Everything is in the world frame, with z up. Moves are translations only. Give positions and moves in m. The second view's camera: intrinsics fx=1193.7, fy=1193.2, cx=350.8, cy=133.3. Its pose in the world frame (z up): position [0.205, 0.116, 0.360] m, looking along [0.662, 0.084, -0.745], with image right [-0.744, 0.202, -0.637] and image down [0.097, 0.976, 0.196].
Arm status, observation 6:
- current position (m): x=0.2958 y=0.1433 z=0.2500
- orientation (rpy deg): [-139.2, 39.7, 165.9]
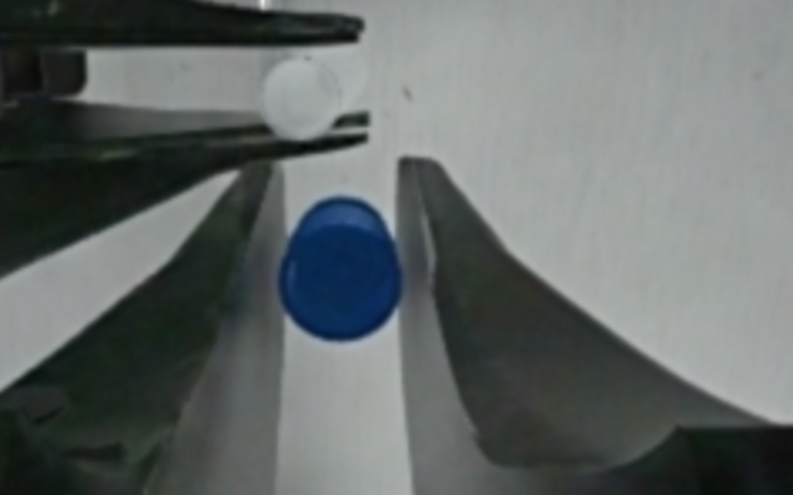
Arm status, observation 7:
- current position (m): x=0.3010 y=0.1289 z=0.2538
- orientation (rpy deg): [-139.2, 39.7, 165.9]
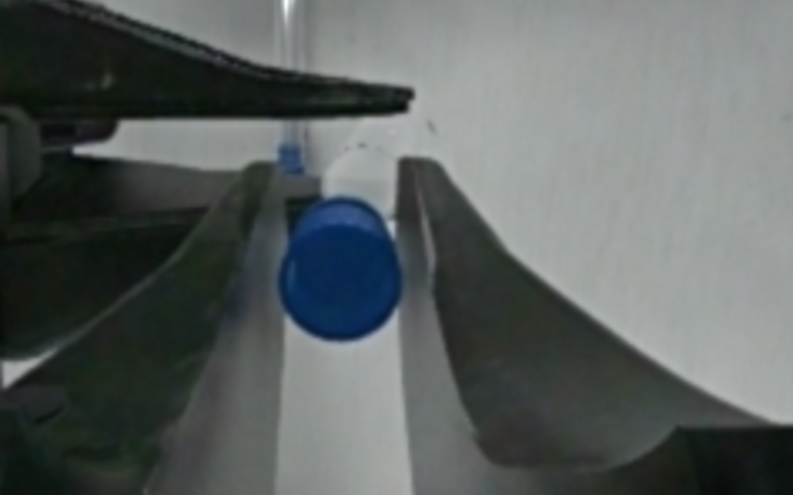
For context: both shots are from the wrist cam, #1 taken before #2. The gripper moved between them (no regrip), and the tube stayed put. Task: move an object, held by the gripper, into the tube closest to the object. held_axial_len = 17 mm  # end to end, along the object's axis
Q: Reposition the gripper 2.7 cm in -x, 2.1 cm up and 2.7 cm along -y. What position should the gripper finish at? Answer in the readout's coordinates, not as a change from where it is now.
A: x=0.2740 y=0.1019 z=0.2748
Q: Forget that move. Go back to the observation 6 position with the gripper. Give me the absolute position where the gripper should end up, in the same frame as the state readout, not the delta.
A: x=0.2958 y=0.1433 z=0.2500
